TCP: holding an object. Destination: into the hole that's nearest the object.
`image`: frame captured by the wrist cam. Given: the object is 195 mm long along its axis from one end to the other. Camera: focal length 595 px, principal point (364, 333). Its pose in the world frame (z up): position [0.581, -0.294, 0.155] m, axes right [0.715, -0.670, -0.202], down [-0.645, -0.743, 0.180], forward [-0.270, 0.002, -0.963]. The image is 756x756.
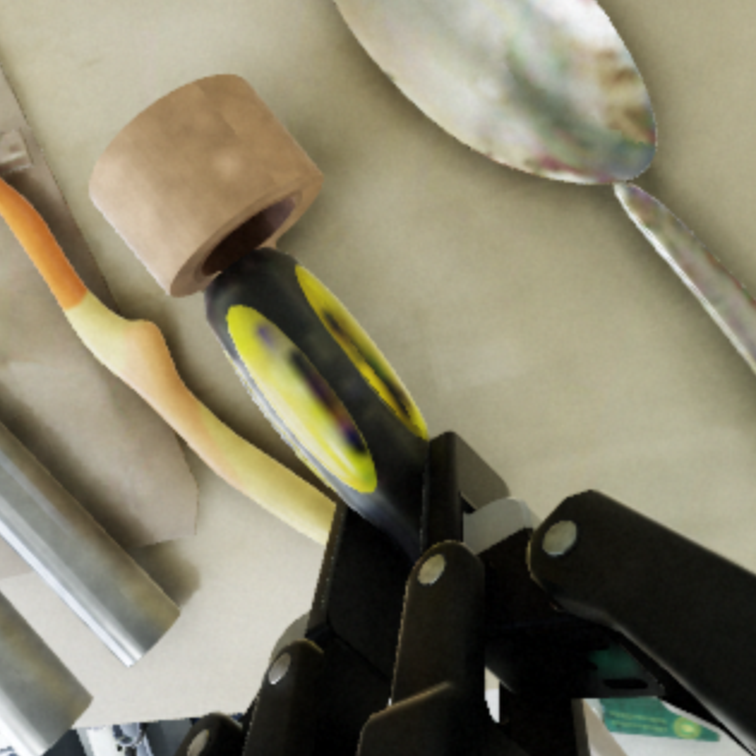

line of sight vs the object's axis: 76°
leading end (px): (235, 268)
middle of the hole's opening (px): (249, 237)
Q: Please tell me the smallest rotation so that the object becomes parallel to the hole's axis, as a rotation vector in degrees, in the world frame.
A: [2, 0, 1]
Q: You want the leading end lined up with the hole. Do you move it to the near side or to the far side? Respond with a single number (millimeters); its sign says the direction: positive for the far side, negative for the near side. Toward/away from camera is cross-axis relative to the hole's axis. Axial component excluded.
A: -2.9
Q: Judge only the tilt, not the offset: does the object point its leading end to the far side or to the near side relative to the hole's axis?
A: far side
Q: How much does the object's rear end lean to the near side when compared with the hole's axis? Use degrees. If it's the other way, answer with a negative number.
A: 2
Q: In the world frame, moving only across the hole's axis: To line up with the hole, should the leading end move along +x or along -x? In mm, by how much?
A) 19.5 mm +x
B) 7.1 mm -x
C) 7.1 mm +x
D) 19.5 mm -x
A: C
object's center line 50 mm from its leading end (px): (375, 450)
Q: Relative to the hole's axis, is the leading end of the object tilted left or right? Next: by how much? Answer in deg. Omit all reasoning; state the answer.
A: right, 1°
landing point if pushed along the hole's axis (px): (227, 258)
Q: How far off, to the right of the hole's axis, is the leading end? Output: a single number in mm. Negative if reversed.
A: -6.5
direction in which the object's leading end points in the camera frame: [-0.61, -0.79, 0.02]
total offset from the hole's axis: 7.1 mm
